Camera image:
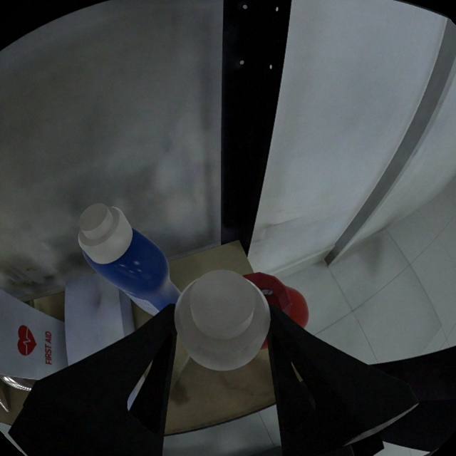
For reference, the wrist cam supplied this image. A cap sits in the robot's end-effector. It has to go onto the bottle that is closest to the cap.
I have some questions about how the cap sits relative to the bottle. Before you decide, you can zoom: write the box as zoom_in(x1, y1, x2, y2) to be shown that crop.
zoom_in(120, 216, 360, 456)
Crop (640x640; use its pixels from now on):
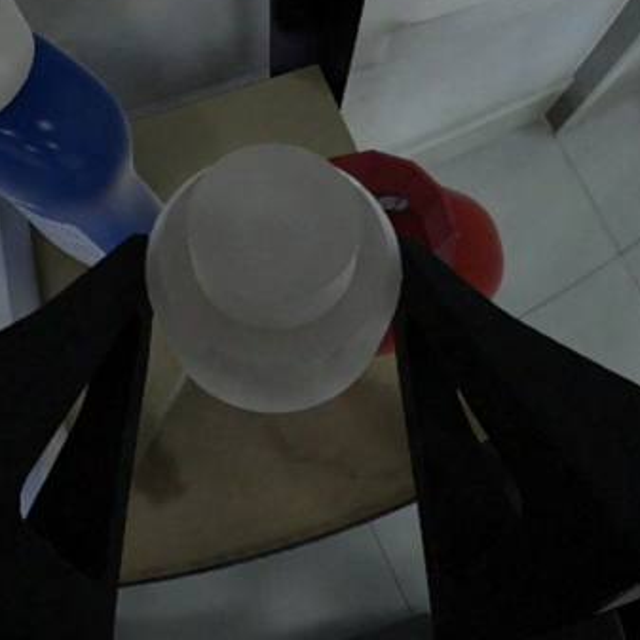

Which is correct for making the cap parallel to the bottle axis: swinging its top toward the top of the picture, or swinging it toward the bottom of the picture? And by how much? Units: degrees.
13° down

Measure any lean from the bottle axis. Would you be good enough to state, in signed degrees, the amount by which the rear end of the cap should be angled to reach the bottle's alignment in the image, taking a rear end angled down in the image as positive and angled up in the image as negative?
+13°

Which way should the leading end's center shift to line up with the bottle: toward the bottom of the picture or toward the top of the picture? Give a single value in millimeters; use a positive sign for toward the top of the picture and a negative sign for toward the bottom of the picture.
16.6

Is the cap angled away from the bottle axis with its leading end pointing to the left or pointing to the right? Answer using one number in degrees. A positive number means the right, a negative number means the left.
0

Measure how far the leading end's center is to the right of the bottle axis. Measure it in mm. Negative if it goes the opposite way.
-22.2

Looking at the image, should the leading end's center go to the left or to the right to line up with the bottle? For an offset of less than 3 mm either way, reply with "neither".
right

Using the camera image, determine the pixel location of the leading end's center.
[273, 297]

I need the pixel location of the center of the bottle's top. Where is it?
[372, 231]

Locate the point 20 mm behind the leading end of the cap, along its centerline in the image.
[272, 255]

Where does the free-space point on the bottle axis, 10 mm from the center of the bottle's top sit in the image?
[380, 218]

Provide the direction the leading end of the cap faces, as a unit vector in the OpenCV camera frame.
[-0.02, 0.75, 0.67]

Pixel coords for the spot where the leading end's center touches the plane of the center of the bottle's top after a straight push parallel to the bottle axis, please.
[273, 304]
